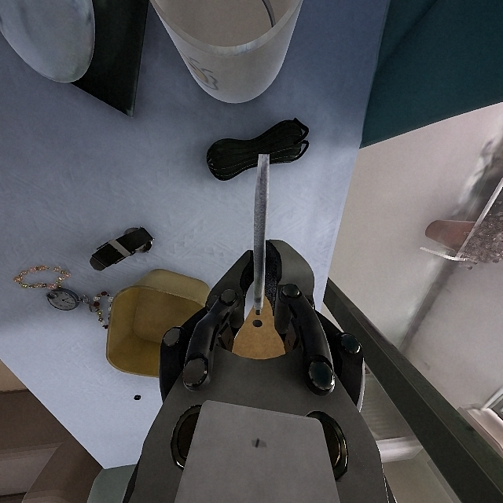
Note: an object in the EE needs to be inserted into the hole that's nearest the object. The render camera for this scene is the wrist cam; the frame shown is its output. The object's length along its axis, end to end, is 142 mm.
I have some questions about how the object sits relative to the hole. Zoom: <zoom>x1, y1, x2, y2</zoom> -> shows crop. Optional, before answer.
<zoom>200, 240, 300, 340</zoom>
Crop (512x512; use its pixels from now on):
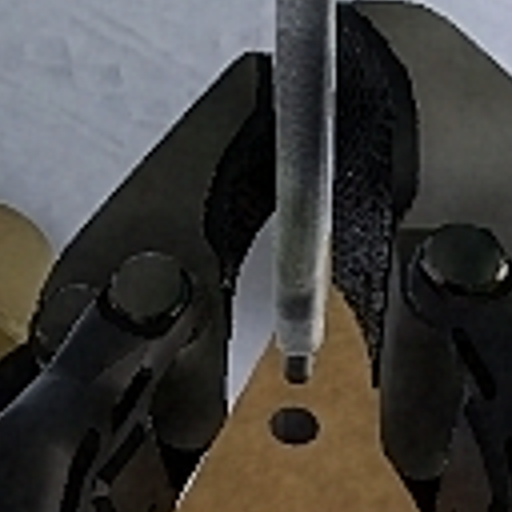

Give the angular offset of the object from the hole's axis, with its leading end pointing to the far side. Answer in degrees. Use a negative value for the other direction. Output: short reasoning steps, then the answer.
If it were straight, the object would be seen about 47° from end-on
It's seen about 38° from end-on
Its rear end leans 47 - 38 = 9° to the near side, so its leading end points to the far side
So: 9

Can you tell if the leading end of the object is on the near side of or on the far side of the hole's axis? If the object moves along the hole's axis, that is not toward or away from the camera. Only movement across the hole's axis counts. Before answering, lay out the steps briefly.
Leading end at (297, 372), hole at (294, 425)
Gap along the axis ≈ 18.6 mm
Pushed straight in, it lands at (292, 439)
Its miss has a component of 13.9 px to the near side
Scale that way ≈ 3.68 px/mm
Offset = 13.9 / 3.68 = 3.8 mm
So: Near side
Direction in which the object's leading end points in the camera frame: [0.00, 0.85, 0.52]
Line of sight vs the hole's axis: 44°
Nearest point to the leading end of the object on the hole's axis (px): (299, 359)
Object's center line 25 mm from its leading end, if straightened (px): (304, 272)
